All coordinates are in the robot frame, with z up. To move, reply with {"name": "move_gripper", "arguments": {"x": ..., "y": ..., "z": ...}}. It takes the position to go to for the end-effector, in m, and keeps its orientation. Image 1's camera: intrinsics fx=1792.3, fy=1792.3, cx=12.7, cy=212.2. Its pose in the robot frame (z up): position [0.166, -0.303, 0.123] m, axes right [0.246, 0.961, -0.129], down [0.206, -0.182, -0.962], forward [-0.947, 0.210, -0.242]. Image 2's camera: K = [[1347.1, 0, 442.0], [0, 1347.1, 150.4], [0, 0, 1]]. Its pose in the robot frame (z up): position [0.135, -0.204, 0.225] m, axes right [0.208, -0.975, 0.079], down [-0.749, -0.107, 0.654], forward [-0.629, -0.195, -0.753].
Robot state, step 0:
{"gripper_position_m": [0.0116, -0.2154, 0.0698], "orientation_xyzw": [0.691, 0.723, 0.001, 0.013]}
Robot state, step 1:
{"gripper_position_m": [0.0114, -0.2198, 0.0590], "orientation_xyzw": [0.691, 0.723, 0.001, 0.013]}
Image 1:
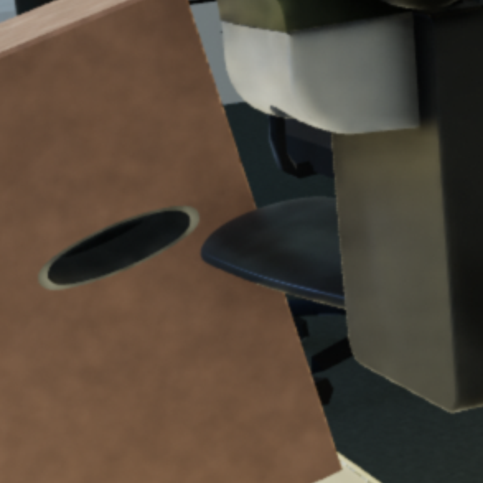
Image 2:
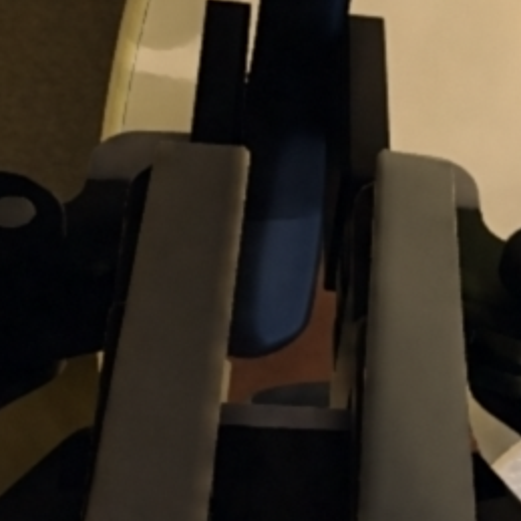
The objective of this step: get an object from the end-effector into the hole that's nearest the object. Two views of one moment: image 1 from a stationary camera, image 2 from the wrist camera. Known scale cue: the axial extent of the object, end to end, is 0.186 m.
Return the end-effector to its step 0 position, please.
{"name": "move_gripper", "arguments": {"x": 0.0116, "y": -0.2154, "z": 0.0698}}

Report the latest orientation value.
[0.691, 0.723, 0.001, 0.013]
